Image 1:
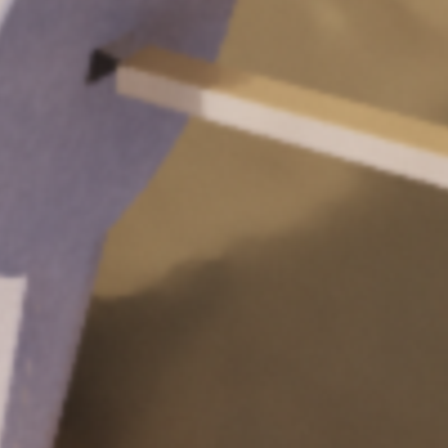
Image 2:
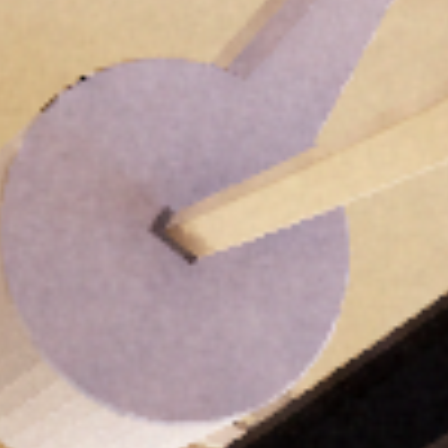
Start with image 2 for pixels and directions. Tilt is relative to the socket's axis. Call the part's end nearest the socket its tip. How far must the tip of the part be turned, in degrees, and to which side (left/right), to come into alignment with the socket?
7 degrees, left
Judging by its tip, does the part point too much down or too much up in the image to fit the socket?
up
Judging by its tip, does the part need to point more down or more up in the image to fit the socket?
down
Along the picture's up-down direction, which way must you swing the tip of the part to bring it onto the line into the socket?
Downward
